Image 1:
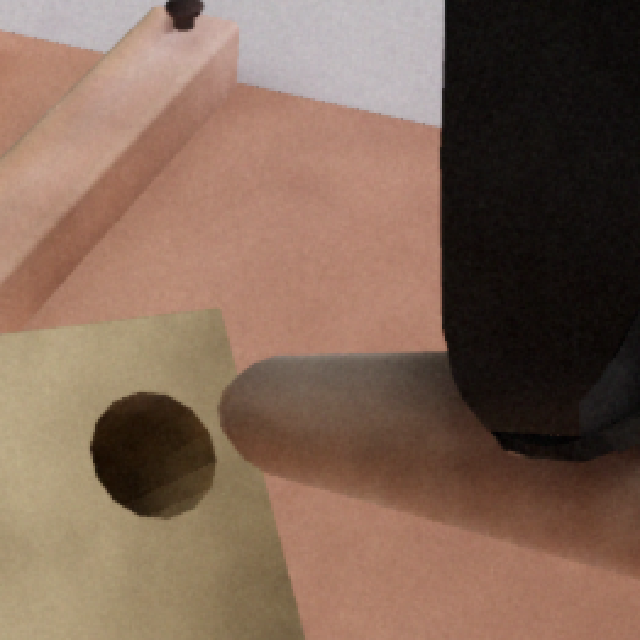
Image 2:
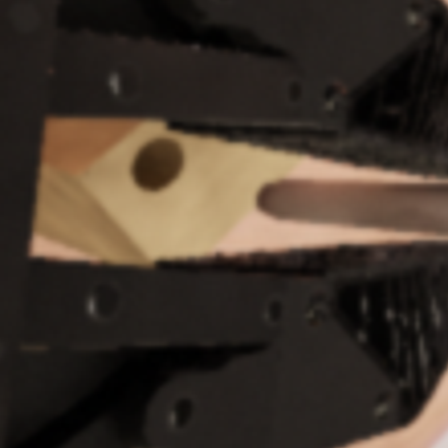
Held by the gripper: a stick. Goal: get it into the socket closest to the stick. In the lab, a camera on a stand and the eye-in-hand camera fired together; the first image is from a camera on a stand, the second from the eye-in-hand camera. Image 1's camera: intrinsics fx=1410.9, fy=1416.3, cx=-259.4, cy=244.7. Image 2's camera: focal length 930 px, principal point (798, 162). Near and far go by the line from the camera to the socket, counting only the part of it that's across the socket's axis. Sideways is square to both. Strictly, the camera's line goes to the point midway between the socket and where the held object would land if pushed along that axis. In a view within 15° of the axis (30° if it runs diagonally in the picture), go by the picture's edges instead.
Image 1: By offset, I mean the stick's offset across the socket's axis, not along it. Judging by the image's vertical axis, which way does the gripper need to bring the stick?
Up
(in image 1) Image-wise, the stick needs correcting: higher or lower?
Higher
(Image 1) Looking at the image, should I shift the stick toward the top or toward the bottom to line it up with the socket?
Shift it toward the top of the image.
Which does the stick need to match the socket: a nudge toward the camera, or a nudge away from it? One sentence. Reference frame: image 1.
It needs a nudge away from the camera.
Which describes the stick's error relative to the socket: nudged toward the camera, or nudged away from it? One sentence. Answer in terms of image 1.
It's nudged toward the camera.
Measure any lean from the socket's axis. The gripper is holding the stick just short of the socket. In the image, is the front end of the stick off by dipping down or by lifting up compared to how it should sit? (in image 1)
up
